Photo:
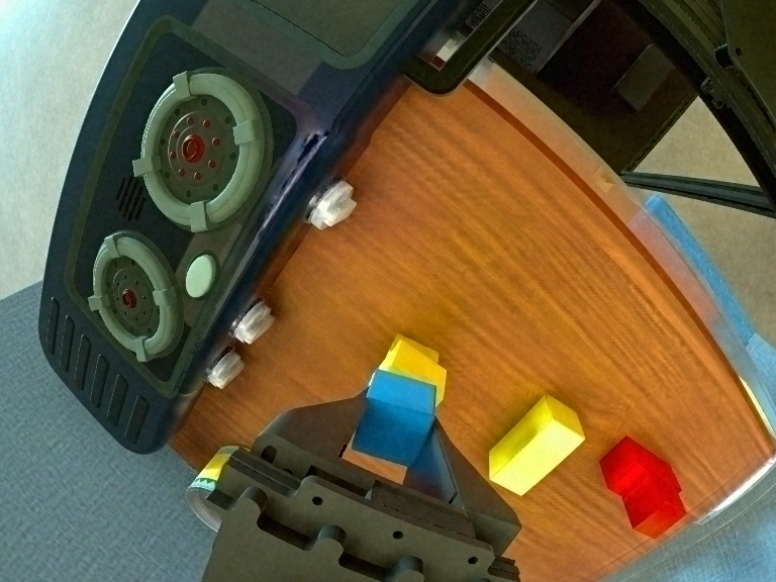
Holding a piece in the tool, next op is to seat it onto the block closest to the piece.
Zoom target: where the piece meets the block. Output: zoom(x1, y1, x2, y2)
zoom(300, 300, 460, 460)
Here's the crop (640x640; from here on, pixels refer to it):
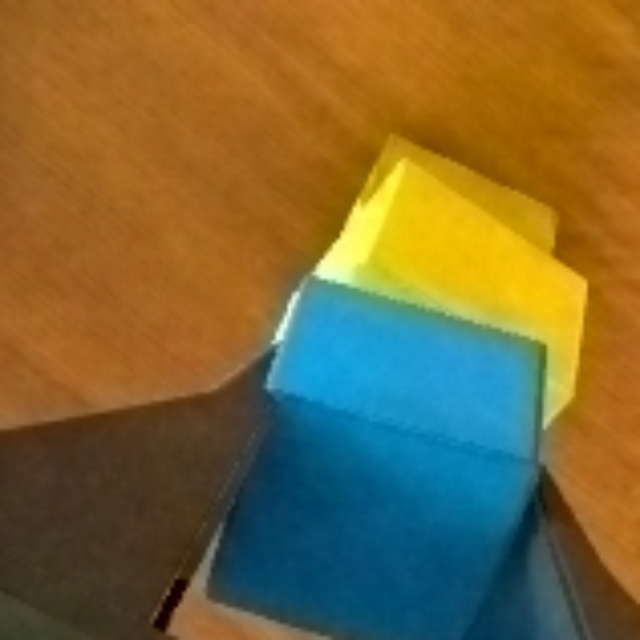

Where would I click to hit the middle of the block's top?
(403, 406)

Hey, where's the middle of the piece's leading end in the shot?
(395, 406)

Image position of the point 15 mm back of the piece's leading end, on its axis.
(379, 470)

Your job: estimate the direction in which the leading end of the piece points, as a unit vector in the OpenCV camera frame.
[0.14, -0.22, 0.97]

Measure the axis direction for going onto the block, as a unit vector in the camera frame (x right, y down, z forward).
[0.20, -0.31, 0.93]

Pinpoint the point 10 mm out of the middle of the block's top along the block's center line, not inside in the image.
(388, 453)

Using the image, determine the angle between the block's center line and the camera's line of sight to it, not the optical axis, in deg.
35.3

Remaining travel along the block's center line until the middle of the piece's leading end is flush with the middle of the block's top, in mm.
2.9 mm

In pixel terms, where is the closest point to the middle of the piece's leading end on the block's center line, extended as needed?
(399, 420)

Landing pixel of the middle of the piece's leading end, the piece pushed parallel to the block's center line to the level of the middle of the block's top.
(399, 393)

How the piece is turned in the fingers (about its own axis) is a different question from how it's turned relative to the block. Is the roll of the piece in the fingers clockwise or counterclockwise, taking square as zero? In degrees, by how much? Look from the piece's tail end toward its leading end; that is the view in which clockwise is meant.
9.7° counterclockwise

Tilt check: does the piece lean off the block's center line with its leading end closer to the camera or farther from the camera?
farther

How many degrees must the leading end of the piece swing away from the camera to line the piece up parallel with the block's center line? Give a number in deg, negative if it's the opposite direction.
-6.1

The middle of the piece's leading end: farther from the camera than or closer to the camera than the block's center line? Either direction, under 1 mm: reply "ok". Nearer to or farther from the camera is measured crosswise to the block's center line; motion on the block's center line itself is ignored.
closer

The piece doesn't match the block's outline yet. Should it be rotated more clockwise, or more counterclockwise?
It should be rotated more clockwise.

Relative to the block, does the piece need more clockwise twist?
Yes.

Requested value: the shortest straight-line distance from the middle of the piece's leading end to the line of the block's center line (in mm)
2.0
